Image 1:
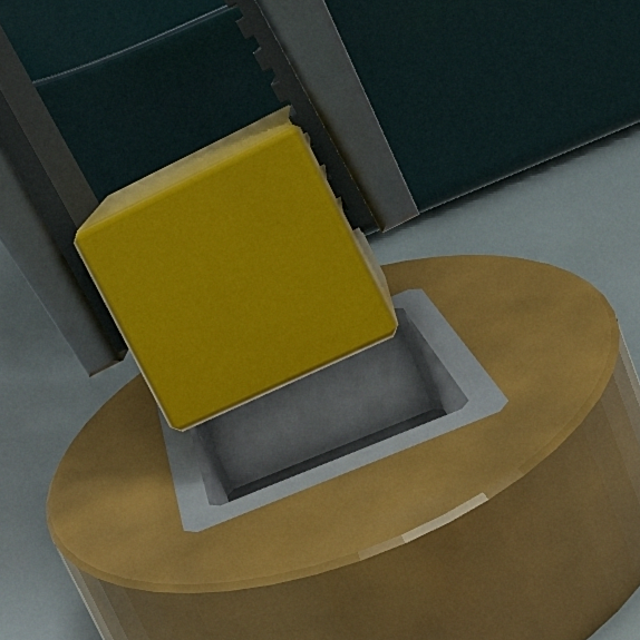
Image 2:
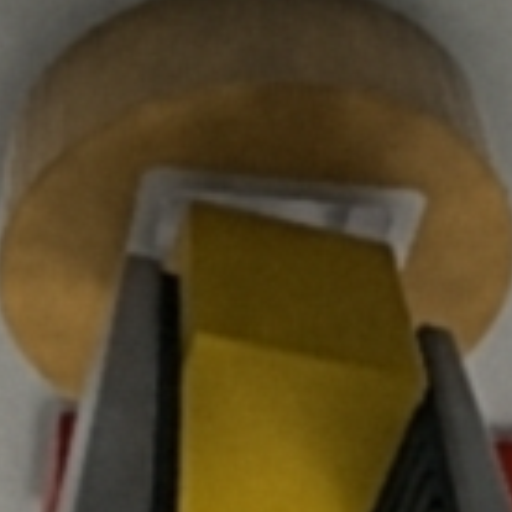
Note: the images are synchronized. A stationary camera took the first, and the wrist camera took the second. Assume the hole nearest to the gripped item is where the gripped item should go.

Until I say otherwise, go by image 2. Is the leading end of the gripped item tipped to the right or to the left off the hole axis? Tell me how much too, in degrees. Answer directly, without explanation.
0.4° right

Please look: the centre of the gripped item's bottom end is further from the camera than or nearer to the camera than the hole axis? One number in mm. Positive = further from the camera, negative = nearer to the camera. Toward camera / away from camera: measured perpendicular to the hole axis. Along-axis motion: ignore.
-2.2

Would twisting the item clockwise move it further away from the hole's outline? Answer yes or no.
Yes

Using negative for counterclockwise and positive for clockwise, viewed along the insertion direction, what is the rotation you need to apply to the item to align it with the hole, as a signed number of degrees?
-6.3°

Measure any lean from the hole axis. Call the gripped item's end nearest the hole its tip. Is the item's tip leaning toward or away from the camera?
It's leaning away from the camera.

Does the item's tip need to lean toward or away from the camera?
It needs to lean toward the camera.

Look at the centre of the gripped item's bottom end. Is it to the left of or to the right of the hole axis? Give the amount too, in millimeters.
0.1 mm left

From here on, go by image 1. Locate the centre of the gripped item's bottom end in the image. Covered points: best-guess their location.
[287, 355]

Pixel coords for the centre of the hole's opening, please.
[312, 399]

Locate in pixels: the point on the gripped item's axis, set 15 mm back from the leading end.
[232, 248]

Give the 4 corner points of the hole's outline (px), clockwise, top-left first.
[181, 395], [400, 304], [472, 404], [210, 509]

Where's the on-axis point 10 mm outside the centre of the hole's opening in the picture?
[282, 331]

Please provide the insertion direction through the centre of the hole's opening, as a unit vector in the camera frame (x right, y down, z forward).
[0.42, 0.87, 0.27]

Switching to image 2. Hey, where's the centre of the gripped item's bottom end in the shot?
[261, 306]

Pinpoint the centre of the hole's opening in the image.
[259, 282]

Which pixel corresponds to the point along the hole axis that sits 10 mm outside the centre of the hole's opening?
[265, 342]

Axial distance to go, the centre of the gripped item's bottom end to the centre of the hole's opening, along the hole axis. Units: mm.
6.0 mm

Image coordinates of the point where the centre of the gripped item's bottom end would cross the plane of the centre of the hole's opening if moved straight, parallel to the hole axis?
[257, 271]

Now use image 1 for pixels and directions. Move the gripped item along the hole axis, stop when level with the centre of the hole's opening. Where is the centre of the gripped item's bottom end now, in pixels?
[304, 395]

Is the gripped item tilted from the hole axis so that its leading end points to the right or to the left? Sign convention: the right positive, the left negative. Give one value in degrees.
3.7

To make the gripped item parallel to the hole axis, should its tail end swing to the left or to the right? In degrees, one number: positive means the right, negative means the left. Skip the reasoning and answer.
3.7
